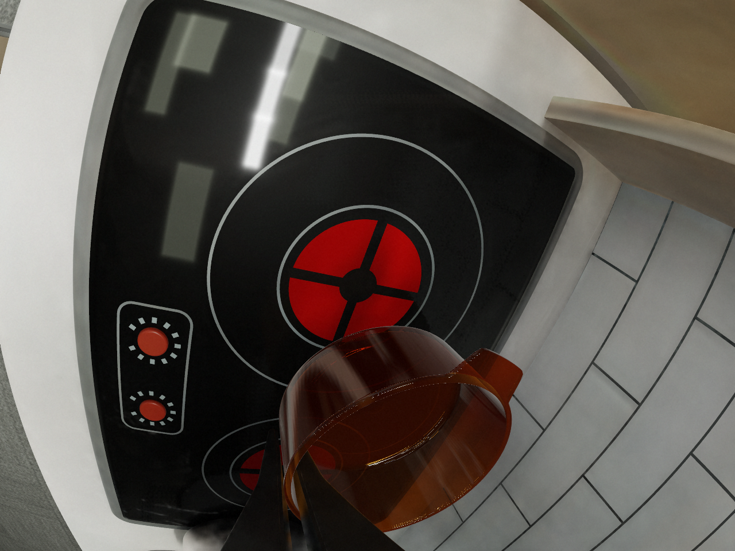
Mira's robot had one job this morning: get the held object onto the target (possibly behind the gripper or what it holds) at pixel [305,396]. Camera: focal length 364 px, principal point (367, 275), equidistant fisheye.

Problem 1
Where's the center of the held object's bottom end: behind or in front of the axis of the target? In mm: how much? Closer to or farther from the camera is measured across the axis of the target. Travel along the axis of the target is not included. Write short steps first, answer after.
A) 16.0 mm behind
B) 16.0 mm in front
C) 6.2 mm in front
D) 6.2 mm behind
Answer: Leading end at (374, 405), target at (305, 396)
Gap along the axis ≈ 12.5 mm
Pushed straight on, it lands at (364, 385)
Its miss has a component of 9.6 px away from the viewer
Scale that way ≈ 1.56 px/mm
Offset = 9.6 / 1.56 = 6.2 mm
So: D
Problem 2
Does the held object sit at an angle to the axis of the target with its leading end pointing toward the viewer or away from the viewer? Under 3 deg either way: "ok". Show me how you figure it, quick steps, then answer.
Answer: If it were straight, the held object would be seen about 51° from end-on
It's seen about 46° from end-on
Its tail end leans 51 - 46 = 5° toward the viewer, so its leading end points away from the viewer
So: away
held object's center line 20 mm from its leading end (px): (390, 437)
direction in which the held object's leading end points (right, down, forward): [-0.29, -0.36, 0.89]
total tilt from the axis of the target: 5 deg
